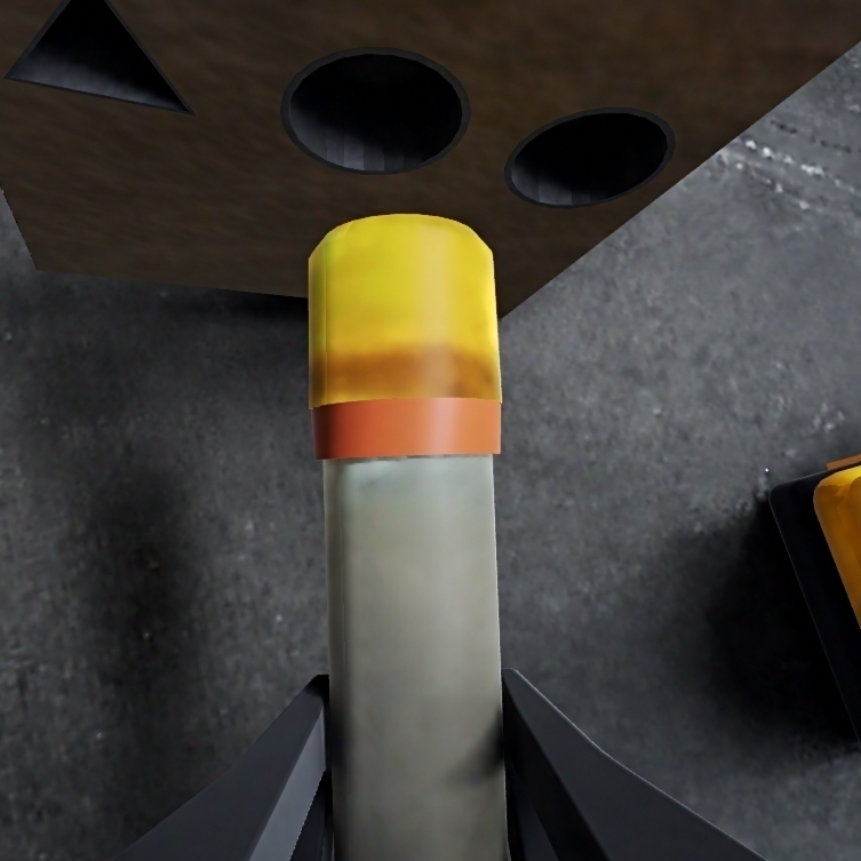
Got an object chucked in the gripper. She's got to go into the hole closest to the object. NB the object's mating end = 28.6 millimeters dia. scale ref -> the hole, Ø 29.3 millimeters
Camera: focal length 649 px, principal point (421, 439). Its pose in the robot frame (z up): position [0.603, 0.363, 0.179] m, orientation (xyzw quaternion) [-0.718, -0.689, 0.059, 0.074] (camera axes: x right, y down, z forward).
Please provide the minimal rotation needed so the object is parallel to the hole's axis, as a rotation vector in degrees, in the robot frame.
[0, -8, 0]
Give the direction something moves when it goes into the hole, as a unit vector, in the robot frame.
[-1.00, 0.00, 0.00]
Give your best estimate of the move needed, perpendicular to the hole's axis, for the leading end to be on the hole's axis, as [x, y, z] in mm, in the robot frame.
[0.0, -3.2, -6.4]
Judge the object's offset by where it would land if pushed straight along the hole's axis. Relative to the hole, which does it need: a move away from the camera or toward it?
away
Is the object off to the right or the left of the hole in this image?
The right
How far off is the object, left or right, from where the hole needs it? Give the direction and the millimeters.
3 mm right
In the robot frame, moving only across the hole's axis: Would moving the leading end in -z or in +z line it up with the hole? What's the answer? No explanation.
-z
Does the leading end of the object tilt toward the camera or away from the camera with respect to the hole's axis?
toward
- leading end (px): (400, 243)
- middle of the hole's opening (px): (376, 120)
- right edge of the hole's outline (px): (462, 118)
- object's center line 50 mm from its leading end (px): (411, 569)
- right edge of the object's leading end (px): (484, 242)
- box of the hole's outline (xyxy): [288, 53, 462, 170]
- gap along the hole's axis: 26 mm
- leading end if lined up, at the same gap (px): (381, 263)
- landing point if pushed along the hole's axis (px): (394, 92)
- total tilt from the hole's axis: 8°
